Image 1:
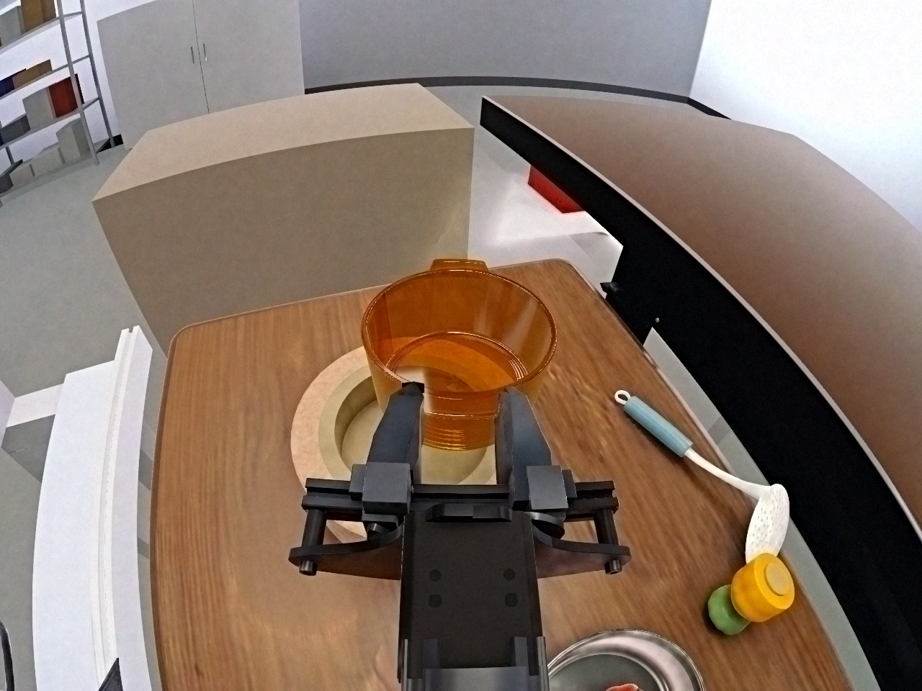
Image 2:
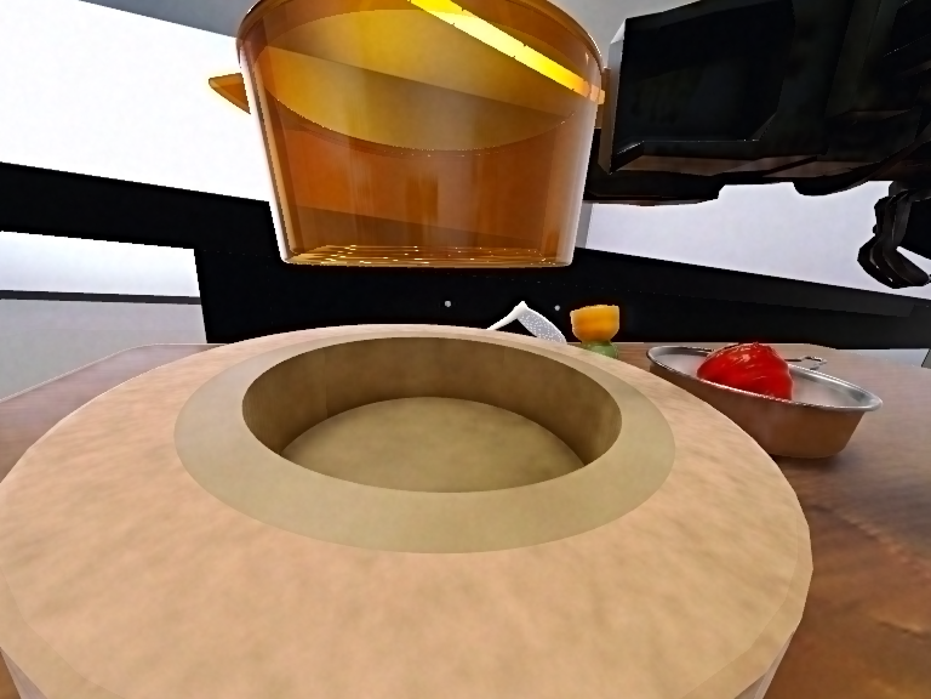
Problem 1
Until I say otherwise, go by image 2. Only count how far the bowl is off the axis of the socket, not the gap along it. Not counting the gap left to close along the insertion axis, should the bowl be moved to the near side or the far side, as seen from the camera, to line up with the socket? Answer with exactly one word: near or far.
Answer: near

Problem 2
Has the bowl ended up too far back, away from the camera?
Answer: Yes

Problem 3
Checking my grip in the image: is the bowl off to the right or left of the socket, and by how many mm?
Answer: Left, 4.0 mm

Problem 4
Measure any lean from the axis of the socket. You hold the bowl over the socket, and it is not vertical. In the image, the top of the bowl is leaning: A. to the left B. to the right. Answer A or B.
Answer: A

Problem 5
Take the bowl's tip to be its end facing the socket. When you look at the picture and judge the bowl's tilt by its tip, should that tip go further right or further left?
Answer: The tip should go further left.

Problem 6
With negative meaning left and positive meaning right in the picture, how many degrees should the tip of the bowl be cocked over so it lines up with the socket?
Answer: -3.7°
